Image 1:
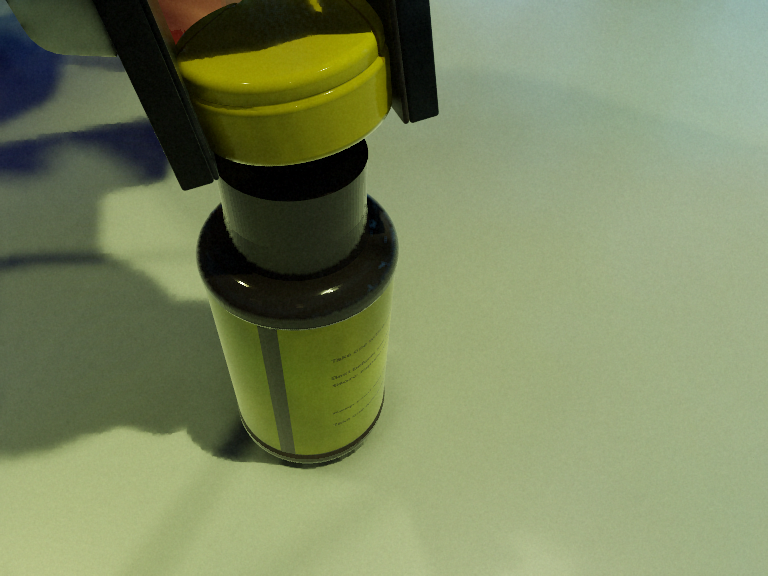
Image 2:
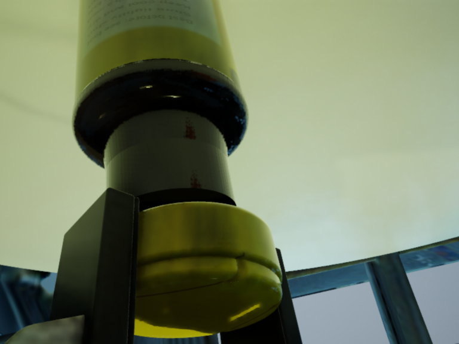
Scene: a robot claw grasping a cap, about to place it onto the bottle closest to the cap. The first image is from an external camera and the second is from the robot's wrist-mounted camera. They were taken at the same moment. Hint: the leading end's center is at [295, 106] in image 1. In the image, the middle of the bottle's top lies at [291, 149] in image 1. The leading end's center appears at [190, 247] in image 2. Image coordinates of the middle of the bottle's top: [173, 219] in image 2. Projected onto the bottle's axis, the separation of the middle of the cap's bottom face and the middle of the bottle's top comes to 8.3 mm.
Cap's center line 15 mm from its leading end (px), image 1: [277, 34]
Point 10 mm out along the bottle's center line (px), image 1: [287, 108]
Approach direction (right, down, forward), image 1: [-0.04, 0.65, 0.76]
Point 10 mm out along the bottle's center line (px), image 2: [177, 257]
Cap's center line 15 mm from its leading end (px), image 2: [193, 309]
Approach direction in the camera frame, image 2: [-0.15, -0.86, 0.49]
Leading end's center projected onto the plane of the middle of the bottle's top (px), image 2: [187, 216]
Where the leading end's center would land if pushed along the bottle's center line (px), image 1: [298, 140]
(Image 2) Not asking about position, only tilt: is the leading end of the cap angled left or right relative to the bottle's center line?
Right
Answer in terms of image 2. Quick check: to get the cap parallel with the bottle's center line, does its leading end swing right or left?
Left
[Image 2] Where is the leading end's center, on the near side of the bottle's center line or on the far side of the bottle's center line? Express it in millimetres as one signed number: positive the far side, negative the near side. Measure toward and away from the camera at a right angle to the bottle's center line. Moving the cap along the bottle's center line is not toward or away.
-1
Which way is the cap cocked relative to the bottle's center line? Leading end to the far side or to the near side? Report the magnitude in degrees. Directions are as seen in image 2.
Far side, 8°
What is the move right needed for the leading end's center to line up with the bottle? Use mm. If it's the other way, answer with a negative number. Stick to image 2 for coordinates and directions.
-4
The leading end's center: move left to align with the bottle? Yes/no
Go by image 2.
Yes
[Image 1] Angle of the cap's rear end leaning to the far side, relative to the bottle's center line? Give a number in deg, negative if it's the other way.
3
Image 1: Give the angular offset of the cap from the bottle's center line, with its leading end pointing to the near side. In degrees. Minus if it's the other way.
3
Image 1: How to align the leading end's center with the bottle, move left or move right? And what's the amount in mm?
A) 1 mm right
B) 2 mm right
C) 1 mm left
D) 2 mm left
D
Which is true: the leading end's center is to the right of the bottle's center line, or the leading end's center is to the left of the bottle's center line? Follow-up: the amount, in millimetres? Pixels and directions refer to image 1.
Right, 2 mm
